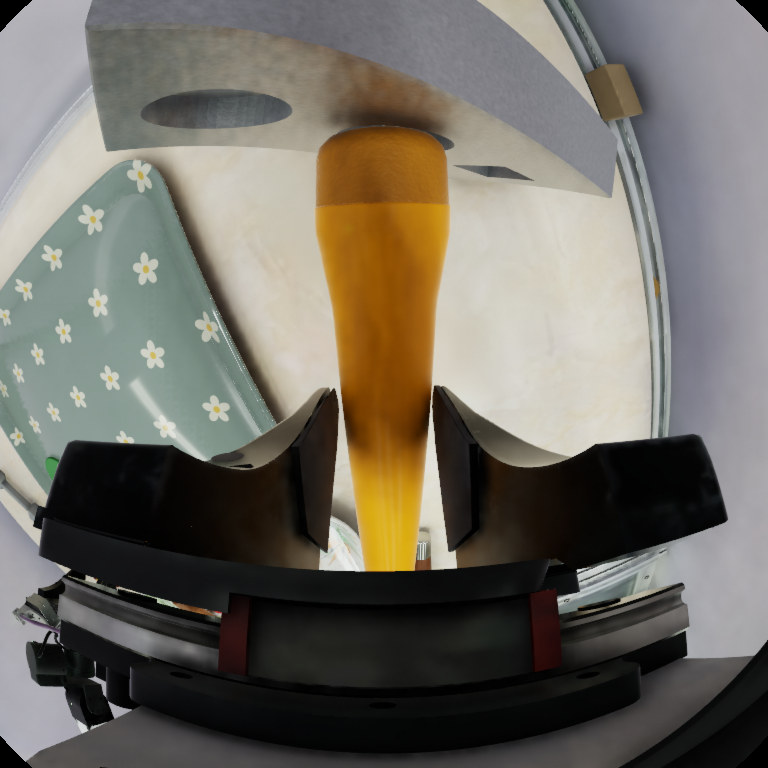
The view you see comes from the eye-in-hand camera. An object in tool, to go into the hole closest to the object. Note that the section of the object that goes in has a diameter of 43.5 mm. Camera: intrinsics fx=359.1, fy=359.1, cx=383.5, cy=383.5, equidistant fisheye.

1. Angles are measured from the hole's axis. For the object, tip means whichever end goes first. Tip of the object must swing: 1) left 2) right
2

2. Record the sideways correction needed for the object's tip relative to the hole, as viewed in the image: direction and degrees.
Right, 6°

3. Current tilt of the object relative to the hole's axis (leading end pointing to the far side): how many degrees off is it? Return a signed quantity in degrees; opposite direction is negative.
0

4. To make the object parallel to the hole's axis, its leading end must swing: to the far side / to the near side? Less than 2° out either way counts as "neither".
neither

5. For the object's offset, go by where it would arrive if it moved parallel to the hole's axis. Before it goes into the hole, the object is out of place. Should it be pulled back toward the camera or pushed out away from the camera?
Pushed out

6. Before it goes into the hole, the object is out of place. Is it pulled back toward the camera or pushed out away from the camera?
Pulled back
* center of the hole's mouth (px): (395, 139)
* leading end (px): (380, 131)
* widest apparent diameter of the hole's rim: 118 px
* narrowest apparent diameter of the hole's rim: 24 px
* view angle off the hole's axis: 78°
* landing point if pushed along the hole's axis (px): (381, 129)
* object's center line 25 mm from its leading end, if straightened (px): (374, 201)
